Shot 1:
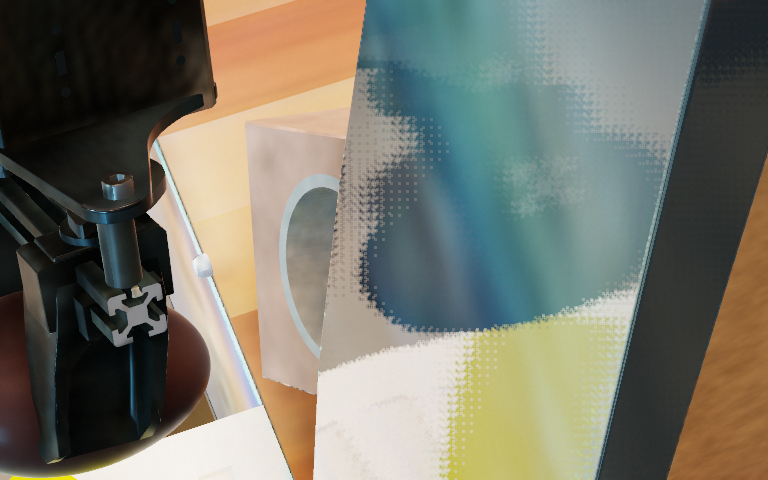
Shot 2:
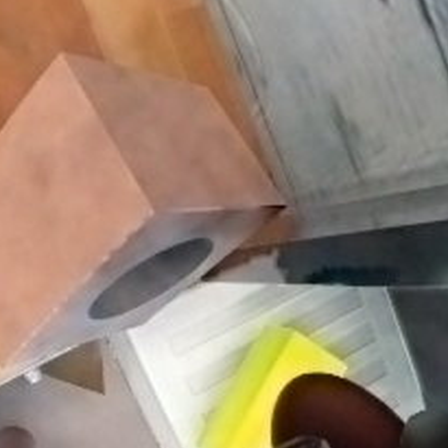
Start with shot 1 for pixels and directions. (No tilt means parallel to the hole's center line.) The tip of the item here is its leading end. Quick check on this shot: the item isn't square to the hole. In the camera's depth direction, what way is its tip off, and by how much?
Away from the camera, 2.0°
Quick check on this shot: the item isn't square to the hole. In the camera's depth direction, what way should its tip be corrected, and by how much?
Toward the camera, 2.0°
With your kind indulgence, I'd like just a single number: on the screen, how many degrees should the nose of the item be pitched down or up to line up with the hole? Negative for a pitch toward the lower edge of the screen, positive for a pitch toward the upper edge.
+2.5°
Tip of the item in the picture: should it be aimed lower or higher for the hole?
higher
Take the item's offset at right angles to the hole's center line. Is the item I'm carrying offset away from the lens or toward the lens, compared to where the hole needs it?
It's offset toward the lens.
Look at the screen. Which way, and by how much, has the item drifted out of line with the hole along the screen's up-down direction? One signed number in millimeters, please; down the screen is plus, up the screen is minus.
+13 mm
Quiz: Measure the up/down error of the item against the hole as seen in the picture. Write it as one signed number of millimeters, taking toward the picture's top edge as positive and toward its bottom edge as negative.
-13 mm
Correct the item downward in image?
No
